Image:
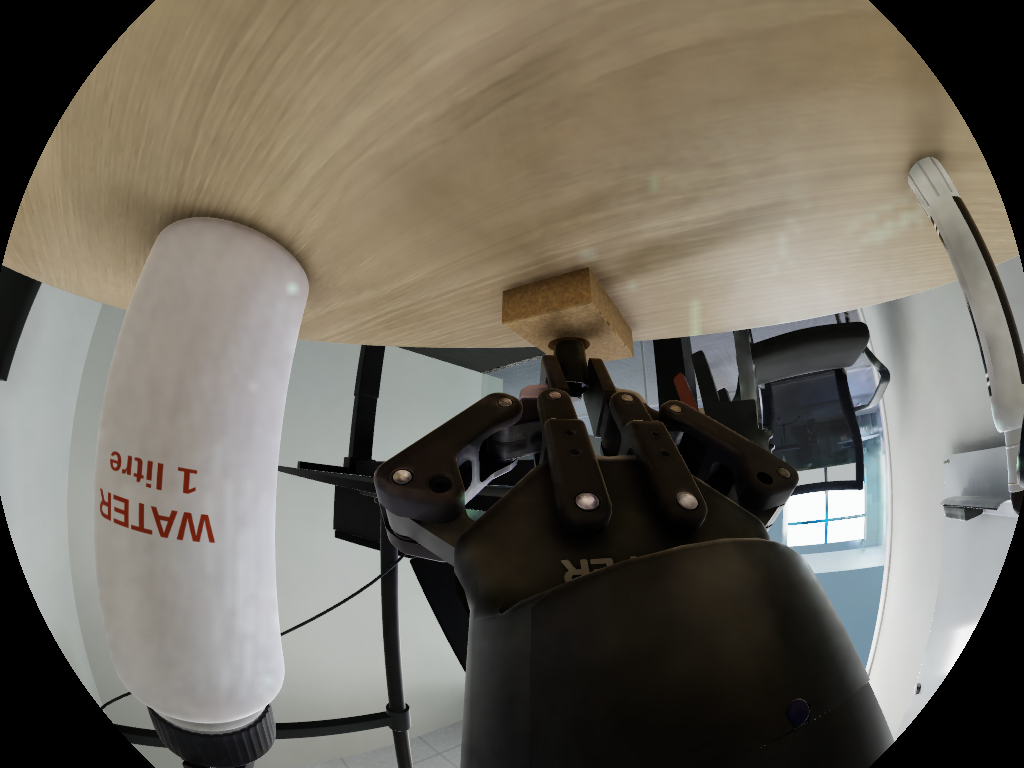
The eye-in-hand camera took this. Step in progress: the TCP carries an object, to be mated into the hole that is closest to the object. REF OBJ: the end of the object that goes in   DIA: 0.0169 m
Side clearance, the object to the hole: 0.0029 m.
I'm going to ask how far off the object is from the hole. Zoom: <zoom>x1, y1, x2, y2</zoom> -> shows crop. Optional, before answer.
<zoom>510, 310, 640, 440</zoom>
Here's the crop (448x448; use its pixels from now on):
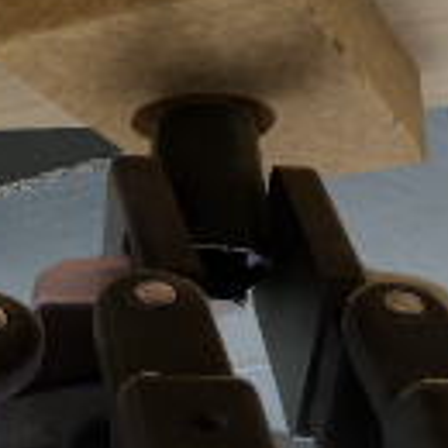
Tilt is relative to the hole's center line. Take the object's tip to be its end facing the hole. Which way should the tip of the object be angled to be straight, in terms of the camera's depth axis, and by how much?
Toward the camera, 8.8°
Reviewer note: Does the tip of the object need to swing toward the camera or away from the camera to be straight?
The tip needs to swing 8.8° toward the camera.
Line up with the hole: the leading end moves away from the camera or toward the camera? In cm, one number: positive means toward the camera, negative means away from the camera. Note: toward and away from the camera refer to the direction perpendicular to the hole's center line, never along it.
-1.03
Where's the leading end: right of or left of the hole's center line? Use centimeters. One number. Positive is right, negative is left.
0.00
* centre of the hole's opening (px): (203, 121)
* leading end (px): (203, 127)
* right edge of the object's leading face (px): (256, 125)
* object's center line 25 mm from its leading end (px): (210, 283)
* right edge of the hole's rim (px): (276, 119)
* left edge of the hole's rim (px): (129, 124)
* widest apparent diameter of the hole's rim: 146 px
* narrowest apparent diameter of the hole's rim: 54 px
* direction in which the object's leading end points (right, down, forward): [0.03, -0.91, 0.42]
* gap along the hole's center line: 0.51 cm
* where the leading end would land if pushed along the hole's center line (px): (202, 96)
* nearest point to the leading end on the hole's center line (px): (204, 152)
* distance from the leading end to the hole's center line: 1.03 cm
